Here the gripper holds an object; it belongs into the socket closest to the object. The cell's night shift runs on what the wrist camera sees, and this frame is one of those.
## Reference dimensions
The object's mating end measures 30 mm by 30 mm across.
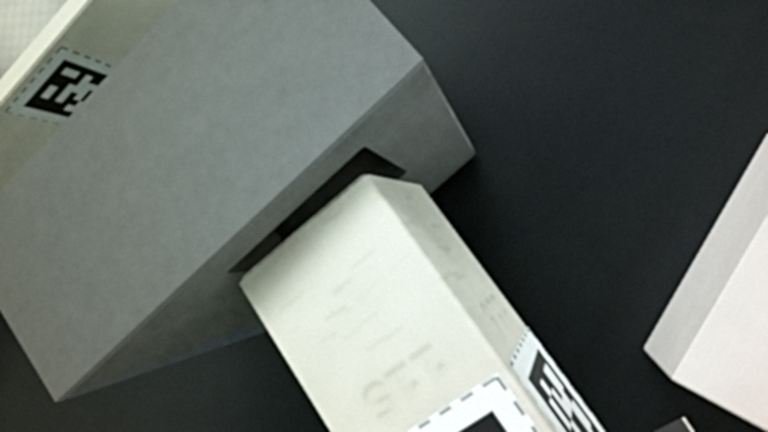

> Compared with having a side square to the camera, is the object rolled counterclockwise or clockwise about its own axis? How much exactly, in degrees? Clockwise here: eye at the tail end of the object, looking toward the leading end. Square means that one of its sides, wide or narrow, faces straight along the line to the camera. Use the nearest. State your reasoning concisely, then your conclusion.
Across its leading end, its midline runs from x=281, y=272 to x=396, y=177
Square to the camera, that would run from x=270, y=272 to x=401, y=183
So it's rolled about 21° counterclockwise
Answer: 21° counterclockwise

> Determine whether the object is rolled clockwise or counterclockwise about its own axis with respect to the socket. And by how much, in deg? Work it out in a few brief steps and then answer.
Across its leading end, its midline runs from x=281, y=272 to x=396, y=177
Matched to the socket, that would run from x=277, y=273 to x=398, y=178
So it's rolled about 6° counterclockwise
Answer: 6° counterclockwise
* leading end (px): x=336, y=227
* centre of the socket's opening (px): x=327, y=216
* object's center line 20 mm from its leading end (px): x=397, y=315
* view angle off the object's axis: 76°
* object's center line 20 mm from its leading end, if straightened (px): x=403, y=310
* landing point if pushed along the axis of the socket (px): x=328, y=217
